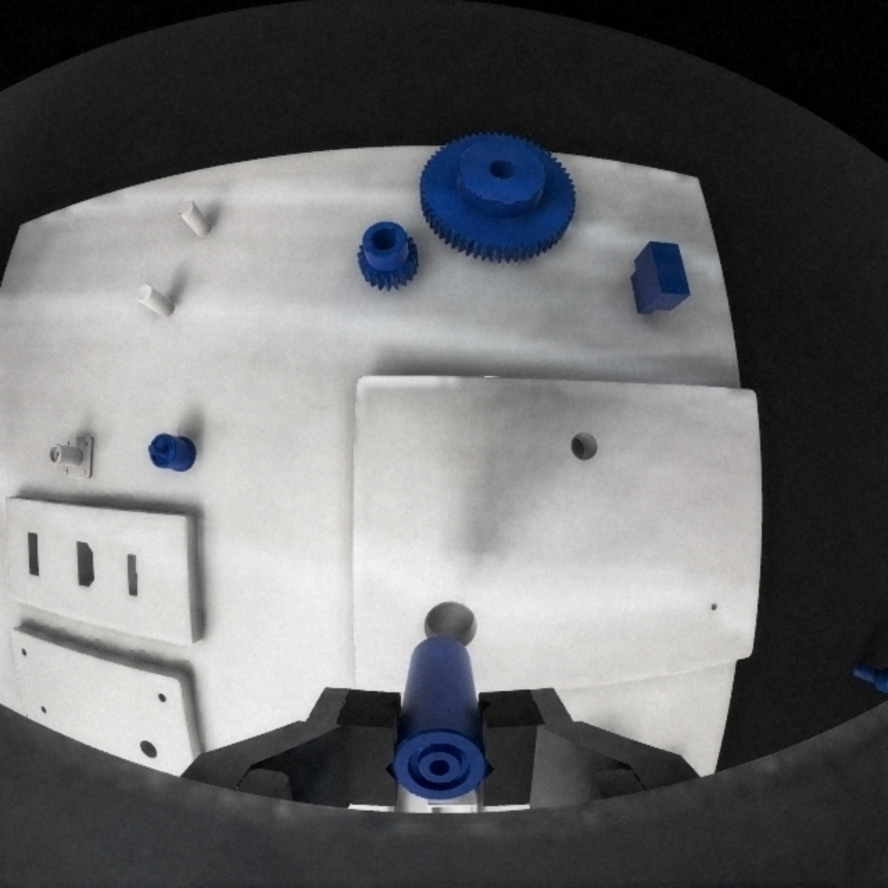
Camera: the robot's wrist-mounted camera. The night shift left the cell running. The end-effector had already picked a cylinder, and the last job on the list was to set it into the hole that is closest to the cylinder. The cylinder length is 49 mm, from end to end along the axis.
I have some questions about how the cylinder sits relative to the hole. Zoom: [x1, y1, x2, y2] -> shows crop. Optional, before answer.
[310, 560, 600, 850]
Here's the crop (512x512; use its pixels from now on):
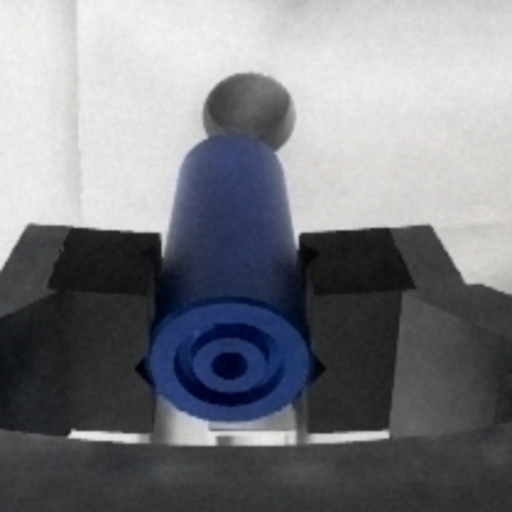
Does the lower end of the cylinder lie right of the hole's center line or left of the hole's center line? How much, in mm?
Left, 3 mm
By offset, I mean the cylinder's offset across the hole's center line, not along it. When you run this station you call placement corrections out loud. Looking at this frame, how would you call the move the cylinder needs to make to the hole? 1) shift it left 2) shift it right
2
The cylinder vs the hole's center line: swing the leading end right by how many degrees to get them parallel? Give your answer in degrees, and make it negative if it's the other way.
0
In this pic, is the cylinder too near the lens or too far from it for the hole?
Too far
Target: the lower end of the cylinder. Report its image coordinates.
[231, 180]
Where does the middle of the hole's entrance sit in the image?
[249, 116]
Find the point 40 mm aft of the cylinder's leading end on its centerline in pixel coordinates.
[230, 318]
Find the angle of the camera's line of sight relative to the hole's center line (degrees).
17 deg
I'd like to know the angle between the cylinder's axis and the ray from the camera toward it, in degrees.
22 deg
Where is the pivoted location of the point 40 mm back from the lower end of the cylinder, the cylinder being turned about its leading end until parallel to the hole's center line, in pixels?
[232, 311]
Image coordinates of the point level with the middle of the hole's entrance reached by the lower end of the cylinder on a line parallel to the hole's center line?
[230, 129]
